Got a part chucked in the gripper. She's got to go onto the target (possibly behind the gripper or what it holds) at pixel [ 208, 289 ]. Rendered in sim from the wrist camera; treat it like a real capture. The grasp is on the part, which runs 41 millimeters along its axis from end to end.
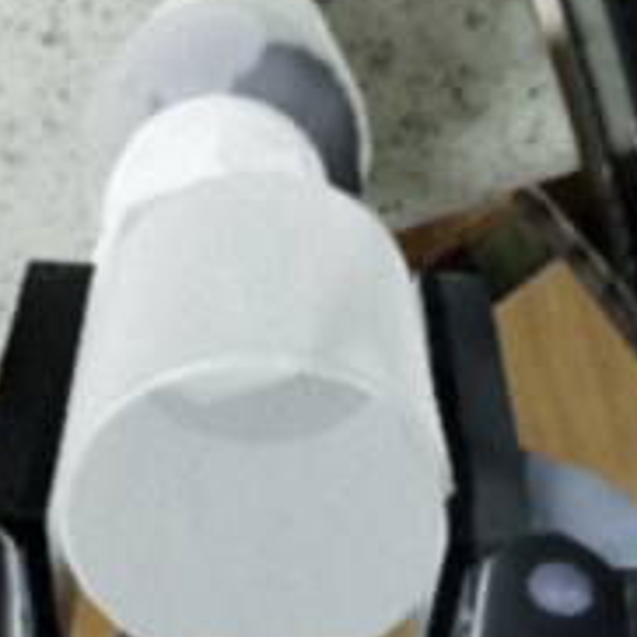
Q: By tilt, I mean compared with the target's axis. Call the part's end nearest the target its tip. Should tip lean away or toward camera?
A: away

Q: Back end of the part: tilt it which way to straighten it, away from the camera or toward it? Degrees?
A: Toward the camera, 5°

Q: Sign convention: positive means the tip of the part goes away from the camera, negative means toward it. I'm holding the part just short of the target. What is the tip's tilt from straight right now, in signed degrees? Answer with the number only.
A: -5

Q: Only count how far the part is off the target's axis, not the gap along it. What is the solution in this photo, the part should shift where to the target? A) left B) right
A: A

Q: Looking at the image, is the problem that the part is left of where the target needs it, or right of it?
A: It's right of it.

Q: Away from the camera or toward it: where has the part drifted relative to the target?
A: Away from it

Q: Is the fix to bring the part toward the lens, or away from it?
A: Toward the lens, 2 mm.
